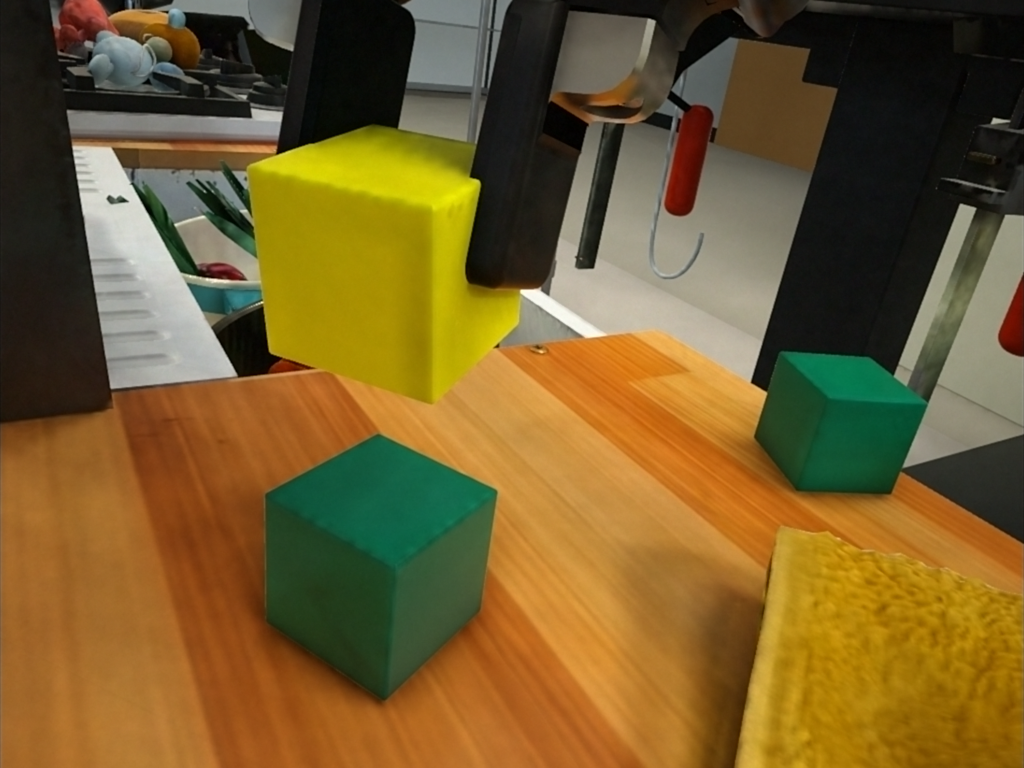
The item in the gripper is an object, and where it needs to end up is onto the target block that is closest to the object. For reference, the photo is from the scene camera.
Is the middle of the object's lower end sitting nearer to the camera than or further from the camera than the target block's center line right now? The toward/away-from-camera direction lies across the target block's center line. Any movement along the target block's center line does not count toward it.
Further
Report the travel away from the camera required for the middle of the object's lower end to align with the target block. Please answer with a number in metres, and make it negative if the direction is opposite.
-0.002
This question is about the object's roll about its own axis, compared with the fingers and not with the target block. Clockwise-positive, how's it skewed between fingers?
-1.9°
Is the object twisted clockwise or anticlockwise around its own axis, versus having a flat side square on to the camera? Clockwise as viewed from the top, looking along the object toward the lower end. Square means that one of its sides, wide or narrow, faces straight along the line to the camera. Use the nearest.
Clockwise
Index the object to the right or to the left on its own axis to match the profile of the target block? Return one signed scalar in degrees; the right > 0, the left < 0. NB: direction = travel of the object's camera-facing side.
-8.0
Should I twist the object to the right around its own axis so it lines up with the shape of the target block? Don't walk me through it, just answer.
No
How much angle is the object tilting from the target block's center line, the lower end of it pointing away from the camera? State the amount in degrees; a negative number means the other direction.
+5.4
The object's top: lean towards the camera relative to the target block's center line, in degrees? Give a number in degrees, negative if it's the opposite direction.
+5.4
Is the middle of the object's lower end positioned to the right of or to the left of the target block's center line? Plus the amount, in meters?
Right, 0.001 m
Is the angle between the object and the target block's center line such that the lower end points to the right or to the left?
Right
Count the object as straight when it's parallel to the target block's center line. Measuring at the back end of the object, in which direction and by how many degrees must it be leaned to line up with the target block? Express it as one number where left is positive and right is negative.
-4.8°
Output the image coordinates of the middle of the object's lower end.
(400, 339)
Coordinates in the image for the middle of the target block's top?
(385, 490)
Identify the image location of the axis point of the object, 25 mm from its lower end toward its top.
(396, 187)
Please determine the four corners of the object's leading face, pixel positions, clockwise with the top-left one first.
(267, 354), (374, 285), (519, 324), (433, 407)
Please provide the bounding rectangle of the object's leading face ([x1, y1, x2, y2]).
[267, 285, 519, 407]
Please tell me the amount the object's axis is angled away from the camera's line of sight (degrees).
61.2 deg
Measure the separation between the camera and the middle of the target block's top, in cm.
14.0 cm
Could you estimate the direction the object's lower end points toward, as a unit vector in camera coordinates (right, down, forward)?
[-0.06, 0.85, 0.53]
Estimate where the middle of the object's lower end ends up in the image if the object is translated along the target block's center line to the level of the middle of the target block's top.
(389, 484)
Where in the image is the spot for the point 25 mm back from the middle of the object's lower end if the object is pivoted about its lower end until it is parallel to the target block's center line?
(411, 184)
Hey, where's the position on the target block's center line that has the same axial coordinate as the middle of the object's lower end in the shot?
(396, 343)
